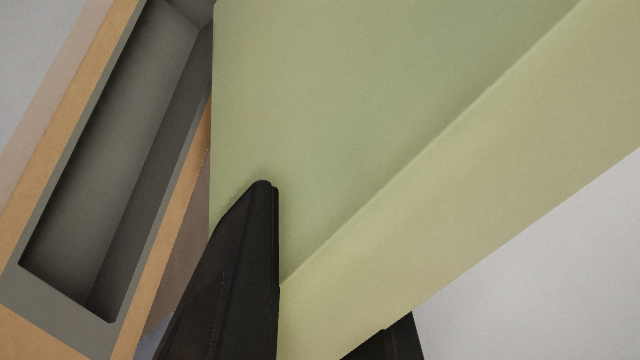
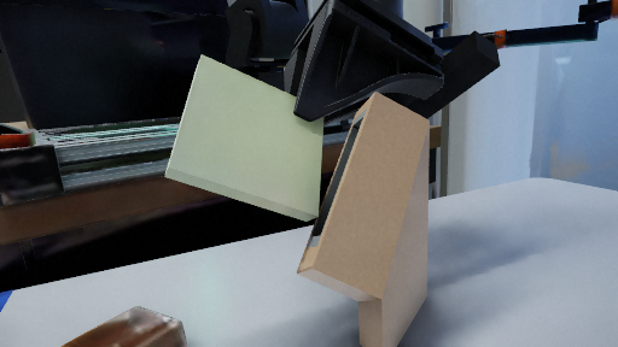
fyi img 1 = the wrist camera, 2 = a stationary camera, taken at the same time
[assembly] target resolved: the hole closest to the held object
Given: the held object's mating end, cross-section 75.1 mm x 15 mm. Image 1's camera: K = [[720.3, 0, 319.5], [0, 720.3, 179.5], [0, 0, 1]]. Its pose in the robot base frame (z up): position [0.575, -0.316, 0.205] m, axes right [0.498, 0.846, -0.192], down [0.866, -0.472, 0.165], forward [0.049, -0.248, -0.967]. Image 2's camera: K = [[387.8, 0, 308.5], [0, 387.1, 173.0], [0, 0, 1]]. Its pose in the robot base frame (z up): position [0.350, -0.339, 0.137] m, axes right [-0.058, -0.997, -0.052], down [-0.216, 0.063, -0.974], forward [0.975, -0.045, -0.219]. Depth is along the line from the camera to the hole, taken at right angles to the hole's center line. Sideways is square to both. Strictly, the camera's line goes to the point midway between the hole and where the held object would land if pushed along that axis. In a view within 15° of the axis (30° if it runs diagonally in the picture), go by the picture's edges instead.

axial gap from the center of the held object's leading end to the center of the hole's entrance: 11.2 mm
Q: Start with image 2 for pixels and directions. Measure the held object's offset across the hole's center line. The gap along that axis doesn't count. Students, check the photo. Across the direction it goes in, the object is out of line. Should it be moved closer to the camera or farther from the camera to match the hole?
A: Closer
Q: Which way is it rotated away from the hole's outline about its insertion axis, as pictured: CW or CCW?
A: CCW
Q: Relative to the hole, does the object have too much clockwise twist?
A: No.
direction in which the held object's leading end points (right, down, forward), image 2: [0.89, 0.28, 0.36]
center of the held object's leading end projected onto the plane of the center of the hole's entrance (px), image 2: [332, 170]
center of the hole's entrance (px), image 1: [151, 101]
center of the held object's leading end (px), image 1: [249, 165]
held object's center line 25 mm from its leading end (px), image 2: [276, 149]
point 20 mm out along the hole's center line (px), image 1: [213, 48]
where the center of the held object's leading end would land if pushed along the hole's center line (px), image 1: [213, 187]
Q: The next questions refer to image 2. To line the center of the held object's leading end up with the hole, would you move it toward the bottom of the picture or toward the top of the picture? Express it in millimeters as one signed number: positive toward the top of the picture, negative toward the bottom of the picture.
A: -0.3
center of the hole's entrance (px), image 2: [338, 174]
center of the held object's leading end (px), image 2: [316, 162]
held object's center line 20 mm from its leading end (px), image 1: [316, 87]
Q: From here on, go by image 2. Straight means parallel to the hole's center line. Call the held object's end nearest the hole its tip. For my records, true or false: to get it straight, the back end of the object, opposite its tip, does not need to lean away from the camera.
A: False
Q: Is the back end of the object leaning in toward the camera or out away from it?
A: toward
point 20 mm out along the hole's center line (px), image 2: [305, 158]
